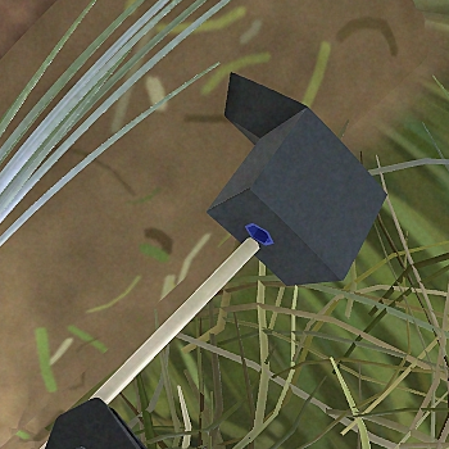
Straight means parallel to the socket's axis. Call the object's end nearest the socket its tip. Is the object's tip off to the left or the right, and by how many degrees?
The right, 9°

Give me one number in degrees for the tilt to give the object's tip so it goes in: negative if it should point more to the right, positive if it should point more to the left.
+9°
